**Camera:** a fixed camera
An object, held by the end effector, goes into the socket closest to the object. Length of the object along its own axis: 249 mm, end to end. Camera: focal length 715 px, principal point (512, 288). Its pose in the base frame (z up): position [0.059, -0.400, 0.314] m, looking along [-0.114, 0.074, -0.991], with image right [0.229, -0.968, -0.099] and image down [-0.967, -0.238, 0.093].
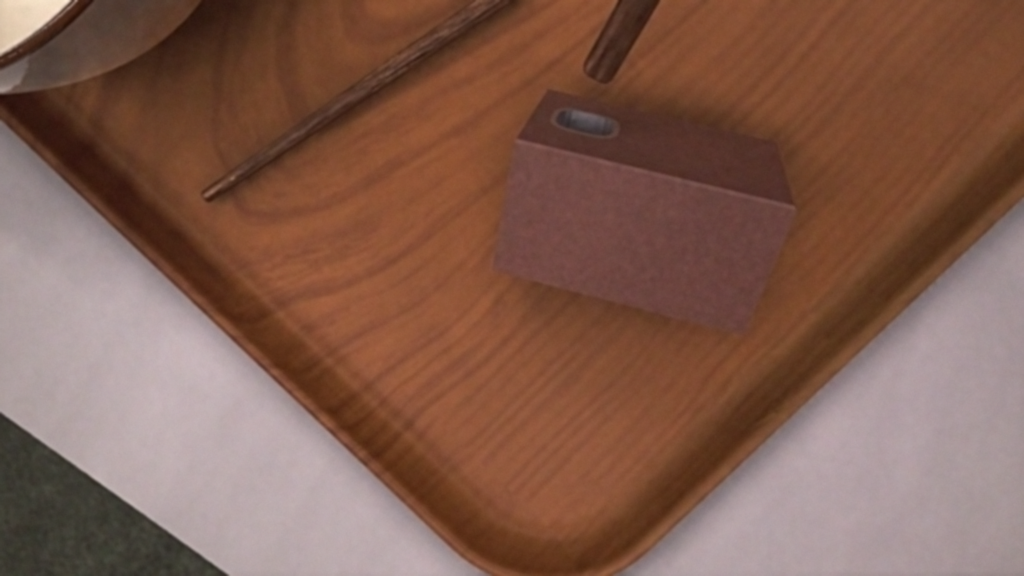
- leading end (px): (596, 73)
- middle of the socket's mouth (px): (585, 122)
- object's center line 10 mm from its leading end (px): (623, 26)
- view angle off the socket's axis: 71°
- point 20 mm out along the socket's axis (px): (609, 16)
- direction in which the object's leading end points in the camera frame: [-0.37, 0.58, 0.72]
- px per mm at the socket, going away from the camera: 1.7
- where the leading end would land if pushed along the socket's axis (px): (583, 130)
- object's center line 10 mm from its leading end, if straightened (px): (610, 16)

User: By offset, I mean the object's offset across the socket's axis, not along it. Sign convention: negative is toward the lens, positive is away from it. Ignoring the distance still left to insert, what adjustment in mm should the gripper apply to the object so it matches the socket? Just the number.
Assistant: 4.5

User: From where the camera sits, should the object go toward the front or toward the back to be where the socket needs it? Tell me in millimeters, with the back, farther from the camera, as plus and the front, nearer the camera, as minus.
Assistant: +4.5 mm

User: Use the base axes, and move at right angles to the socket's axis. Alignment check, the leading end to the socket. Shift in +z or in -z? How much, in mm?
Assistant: -z, 4.0 mm

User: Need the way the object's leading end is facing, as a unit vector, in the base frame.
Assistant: [-0.73, 0.28, -0.62]

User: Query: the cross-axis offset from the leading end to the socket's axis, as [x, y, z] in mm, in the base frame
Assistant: [2.0, 0.2, -4.0]

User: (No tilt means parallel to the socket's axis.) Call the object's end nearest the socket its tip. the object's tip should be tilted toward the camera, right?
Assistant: yes

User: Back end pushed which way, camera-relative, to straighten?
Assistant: Away from the camera.
